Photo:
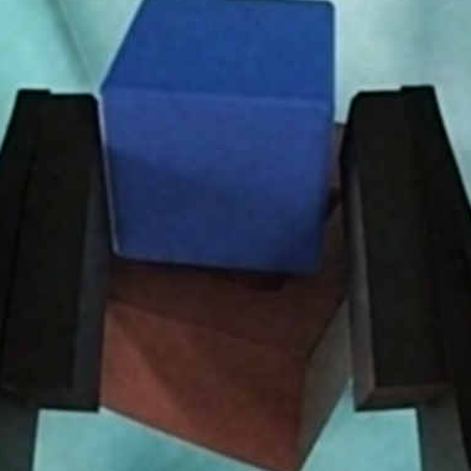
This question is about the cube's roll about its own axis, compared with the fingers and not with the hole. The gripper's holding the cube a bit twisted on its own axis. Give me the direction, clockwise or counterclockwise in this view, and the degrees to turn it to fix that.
Counterclockwise, 6°

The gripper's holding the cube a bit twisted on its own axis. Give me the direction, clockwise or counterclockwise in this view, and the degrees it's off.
Clockwise, 6°

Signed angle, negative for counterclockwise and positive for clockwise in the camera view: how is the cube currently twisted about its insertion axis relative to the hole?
-19°

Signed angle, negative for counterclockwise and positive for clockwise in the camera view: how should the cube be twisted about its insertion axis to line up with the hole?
19°

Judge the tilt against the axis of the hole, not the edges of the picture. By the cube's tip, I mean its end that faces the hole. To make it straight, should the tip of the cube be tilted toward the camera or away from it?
The tip should be tilted 8° toward the camera.

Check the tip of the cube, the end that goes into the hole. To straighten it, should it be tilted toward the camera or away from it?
Toward the camera

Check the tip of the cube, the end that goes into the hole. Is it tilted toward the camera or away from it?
Away from it

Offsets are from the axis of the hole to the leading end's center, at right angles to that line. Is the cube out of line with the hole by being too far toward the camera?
Yes

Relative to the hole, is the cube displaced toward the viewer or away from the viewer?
Toward the viewer

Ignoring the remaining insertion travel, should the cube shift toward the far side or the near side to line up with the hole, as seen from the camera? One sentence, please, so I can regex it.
It should shift toward the far side.
